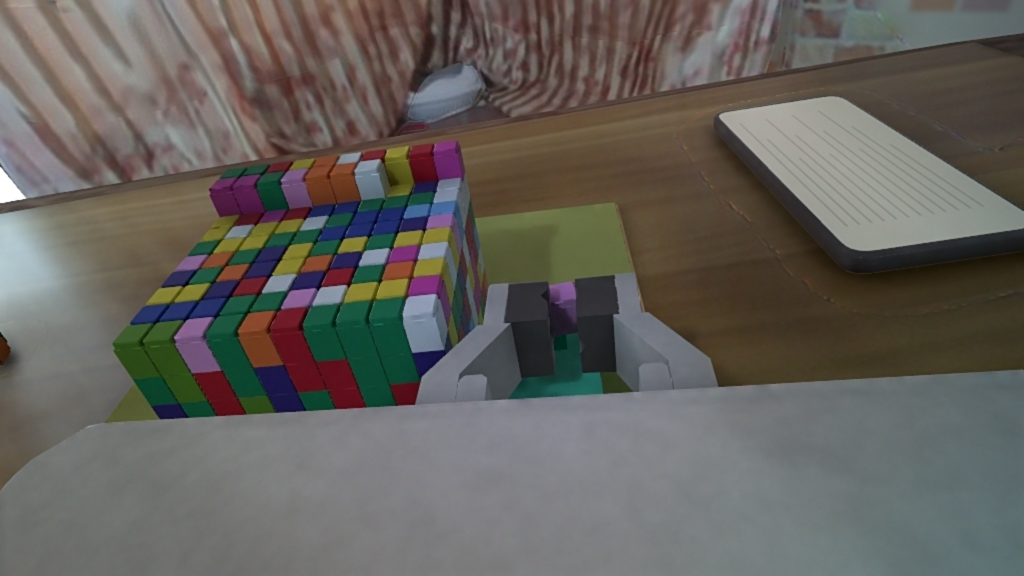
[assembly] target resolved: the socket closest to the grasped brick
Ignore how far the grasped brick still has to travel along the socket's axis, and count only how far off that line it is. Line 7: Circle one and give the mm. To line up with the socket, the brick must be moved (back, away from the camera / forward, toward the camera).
Back, away from the camera, 9.0 mm
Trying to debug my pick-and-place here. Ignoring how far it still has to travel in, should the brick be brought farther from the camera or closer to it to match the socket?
Farther
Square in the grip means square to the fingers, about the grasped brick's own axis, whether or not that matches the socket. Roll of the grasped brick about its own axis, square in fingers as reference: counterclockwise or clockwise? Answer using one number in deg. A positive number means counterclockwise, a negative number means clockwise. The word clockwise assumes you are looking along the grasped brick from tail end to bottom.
10
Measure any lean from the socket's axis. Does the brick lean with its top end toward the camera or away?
toward
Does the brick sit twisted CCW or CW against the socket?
It sits twisted 7° CCW.
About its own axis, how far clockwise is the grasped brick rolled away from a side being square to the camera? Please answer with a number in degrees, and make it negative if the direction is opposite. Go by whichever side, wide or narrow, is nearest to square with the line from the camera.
-6
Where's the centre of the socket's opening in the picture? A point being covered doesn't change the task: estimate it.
(551, 341)
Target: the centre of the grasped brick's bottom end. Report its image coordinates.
(565, 324)
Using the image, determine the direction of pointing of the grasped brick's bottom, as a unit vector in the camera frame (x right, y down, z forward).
[0.15, 0.76, 0.63]
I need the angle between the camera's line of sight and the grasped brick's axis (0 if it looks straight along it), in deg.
47
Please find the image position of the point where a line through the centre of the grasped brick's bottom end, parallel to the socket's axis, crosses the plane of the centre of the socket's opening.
(570, 360)
